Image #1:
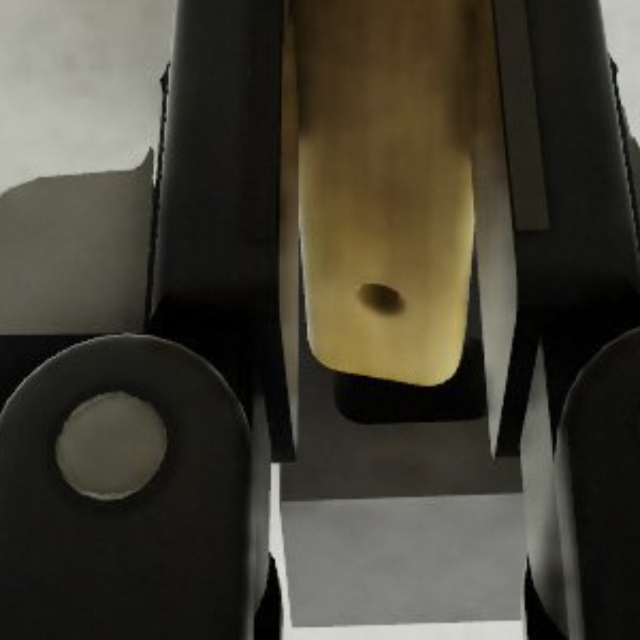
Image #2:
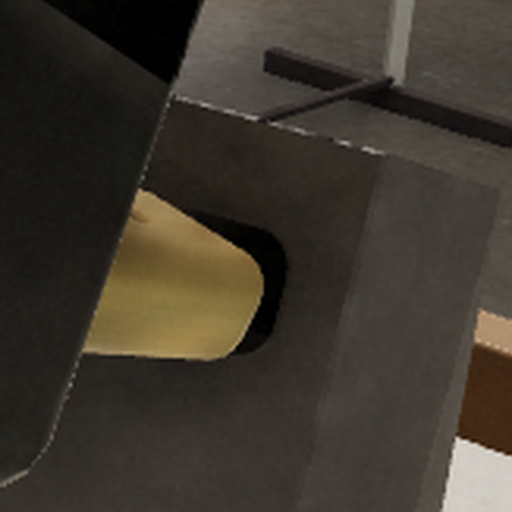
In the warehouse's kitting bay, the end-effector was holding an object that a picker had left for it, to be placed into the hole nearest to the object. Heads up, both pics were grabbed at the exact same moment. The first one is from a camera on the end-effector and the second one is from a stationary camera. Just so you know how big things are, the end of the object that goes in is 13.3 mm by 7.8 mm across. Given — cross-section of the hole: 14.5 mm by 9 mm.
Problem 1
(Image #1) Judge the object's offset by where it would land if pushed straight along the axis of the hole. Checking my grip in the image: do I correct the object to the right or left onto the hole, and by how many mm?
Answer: Right, 2.4 mm
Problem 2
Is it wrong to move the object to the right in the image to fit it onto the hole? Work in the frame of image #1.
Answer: No
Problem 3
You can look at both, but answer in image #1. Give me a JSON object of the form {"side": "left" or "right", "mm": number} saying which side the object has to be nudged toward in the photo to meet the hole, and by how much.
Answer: {"side": "right", "mm": 2.4}
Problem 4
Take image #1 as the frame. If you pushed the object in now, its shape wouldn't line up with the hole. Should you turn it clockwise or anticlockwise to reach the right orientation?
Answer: Turn it anticlockwise.
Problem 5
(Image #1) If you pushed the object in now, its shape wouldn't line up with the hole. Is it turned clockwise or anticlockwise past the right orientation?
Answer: It's turned clockwise past it.
